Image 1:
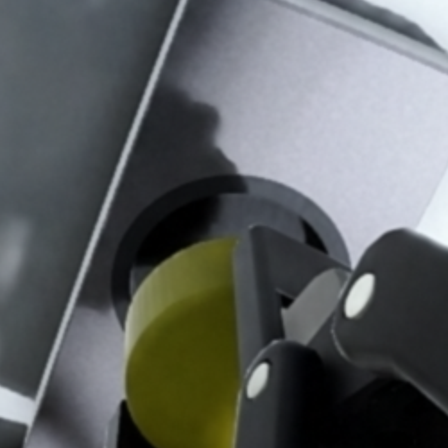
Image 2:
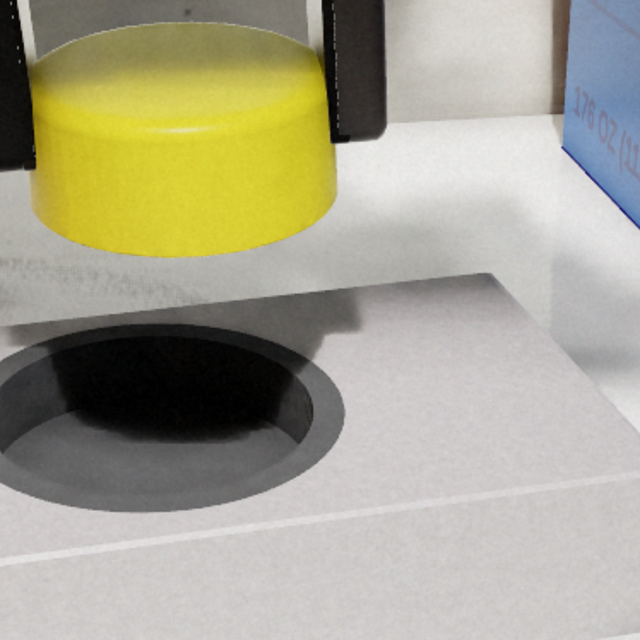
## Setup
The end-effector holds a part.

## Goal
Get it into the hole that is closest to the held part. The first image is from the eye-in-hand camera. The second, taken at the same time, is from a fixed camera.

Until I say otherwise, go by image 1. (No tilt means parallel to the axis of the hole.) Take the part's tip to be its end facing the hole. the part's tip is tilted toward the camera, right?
yes
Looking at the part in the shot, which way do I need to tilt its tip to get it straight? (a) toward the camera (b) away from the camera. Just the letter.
b
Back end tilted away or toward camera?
away
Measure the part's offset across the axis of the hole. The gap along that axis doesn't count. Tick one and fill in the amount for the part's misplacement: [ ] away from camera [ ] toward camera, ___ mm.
Toward camera, 6.5 mm
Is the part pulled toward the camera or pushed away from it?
pulled
